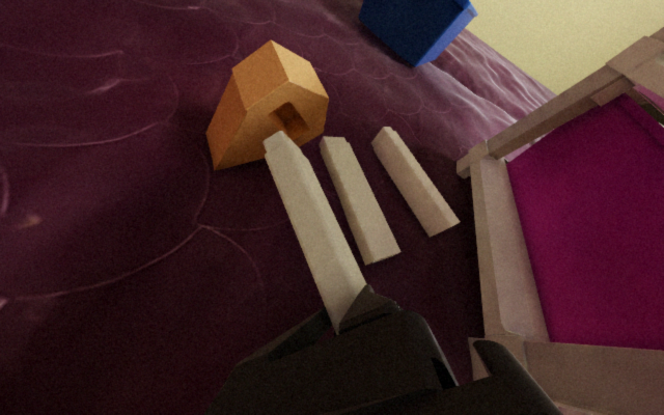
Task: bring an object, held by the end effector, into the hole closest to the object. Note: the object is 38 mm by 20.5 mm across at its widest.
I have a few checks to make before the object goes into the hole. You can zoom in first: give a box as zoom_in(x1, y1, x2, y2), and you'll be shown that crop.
zoom_in(110, 10, 450, 350)
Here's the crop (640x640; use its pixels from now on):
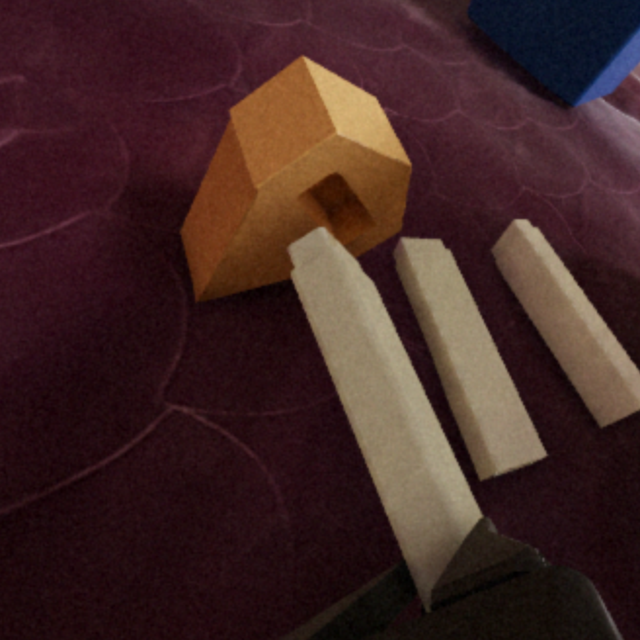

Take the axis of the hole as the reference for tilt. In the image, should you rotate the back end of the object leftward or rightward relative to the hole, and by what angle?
Leftward, 2°

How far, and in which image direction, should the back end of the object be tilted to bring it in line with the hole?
2° to the left

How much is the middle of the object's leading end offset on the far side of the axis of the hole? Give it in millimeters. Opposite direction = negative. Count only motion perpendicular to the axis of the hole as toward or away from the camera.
-11.5

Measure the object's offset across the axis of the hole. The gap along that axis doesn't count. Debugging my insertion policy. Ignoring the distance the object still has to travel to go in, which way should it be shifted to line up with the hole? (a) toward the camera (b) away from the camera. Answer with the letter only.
b

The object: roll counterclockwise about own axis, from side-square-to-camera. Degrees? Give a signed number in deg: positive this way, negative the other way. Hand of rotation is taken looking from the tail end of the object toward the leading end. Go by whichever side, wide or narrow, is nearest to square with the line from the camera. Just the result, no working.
16

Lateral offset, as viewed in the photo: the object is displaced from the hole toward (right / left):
Left

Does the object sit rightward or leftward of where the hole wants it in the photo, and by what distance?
Leftward, 12.2 mm

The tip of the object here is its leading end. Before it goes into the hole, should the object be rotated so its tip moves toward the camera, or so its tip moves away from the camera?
It should be rotated so its tip moves away from the camera.

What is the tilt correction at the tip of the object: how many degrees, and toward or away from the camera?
4° away from the camera

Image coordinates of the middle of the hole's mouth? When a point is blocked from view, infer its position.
[339, 212]

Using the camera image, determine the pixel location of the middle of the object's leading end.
[326, 256]

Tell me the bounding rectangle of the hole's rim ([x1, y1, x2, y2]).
[292, 169, 377, 247]

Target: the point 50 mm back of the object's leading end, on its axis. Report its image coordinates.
[373, 365]

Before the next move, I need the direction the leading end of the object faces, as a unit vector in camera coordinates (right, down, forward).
[-0.41, -0.87, 0.26]

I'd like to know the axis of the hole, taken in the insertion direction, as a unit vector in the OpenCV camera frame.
[-0.37, -0.87, 0.34]

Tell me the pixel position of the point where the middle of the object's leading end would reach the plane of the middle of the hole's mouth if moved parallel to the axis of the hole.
[305, 203]

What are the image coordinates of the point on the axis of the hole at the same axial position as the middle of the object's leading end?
[360, 263]

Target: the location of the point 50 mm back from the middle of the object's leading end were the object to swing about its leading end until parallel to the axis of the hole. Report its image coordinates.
[366, 364]
